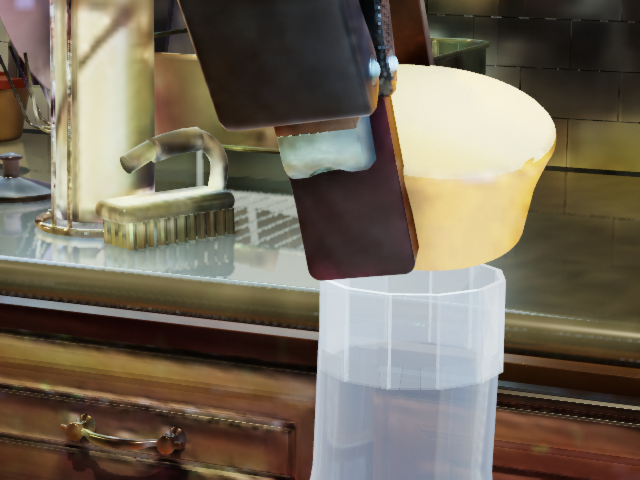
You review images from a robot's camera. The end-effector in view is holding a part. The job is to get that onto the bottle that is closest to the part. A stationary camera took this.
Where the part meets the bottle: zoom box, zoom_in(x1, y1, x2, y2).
zoom_in(270, 0, 610, 340)
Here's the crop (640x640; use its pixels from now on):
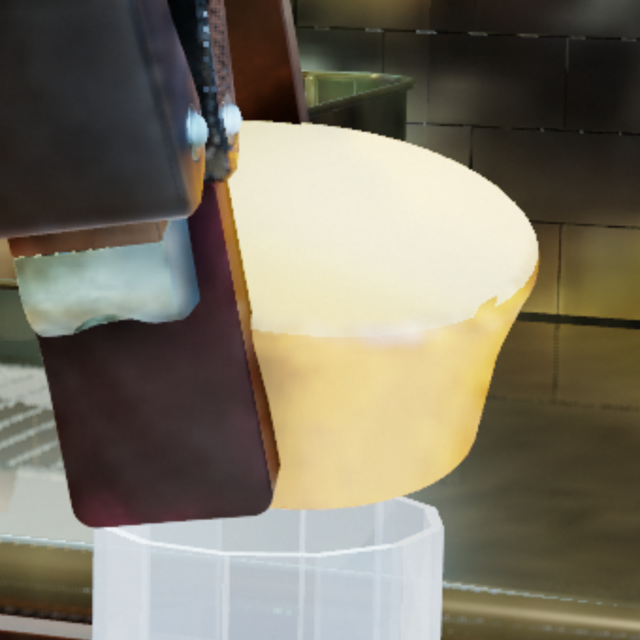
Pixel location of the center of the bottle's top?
[264, 515]
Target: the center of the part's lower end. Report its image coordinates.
[276, 407]
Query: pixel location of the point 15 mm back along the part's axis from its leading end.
[288, 288]
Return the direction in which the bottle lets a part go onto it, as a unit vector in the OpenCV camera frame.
[-0.01, 0.98, 0.20]
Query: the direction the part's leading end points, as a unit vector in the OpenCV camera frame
[-0.06, 0.86, 0.50]
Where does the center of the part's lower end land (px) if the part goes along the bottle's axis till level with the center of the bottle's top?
[274, 530]
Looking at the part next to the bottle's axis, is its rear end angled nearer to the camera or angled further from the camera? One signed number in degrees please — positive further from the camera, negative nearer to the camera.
-18
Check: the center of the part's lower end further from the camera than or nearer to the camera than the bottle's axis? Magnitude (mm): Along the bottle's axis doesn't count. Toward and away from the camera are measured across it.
8 mm nearer
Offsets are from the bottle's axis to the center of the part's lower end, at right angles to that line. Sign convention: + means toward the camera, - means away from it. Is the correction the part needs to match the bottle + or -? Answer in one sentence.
The correction is -.
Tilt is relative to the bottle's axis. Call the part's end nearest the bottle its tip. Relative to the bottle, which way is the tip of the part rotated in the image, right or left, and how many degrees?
Left, 4 degrees
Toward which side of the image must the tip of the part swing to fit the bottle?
Right
